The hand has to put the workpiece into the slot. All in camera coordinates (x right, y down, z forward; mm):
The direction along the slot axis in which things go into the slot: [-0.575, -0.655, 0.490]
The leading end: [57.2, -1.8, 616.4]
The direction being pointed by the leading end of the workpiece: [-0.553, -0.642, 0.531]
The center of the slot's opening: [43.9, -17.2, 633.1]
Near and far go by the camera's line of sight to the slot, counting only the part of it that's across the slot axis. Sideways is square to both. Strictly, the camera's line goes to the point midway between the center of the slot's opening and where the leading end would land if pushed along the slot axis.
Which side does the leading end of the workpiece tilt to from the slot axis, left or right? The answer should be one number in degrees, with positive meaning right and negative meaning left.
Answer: 0
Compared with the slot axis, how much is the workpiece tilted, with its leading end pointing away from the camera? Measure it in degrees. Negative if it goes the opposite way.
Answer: 3
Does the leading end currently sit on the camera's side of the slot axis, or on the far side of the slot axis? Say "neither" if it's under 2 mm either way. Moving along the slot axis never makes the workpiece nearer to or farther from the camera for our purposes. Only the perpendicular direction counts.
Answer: camera's side
